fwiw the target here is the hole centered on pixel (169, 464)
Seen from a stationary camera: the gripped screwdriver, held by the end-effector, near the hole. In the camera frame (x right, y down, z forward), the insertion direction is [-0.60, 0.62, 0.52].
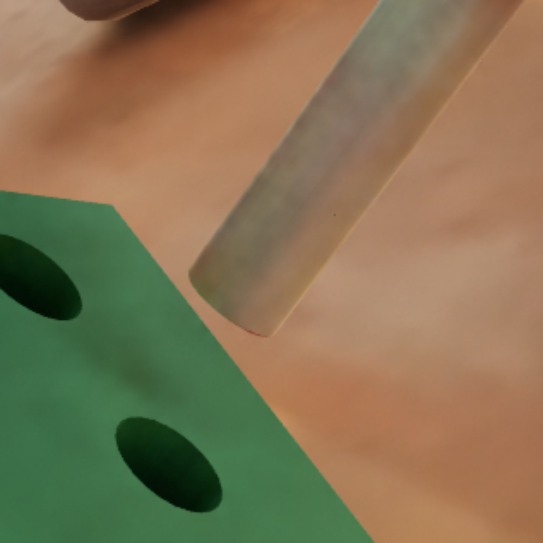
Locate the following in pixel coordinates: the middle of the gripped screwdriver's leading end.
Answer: x=230, y=304

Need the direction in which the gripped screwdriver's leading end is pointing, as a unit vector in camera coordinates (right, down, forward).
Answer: [-0.58, 0.70, 0.41]

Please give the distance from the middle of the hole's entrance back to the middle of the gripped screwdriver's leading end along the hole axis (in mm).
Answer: 9.7 mm

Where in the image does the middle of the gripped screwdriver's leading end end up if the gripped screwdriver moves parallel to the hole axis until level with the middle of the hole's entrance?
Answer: x=155, y=396

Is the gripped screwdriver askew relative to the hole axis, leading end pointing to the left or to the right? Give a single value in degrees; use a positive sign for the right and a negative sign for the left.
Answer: 2.9

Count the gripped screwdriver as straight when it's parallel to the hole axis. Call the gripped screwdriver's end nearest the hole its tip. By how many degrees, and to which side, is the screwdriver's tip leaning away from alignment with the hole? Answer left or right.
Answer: 2.9 degrees, right

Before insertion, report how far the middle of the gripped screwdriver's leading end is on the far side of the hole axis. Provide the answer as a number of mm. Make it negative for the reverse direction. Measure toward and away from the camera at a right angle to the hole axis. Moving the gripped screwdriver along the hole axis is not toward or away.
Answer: 6.7

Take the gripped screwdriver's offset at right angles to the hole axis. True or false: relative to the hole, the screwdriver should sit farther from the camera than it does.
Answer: False

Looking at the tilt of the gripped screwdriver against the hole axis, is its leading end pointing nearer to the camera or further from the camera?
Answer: Nearer
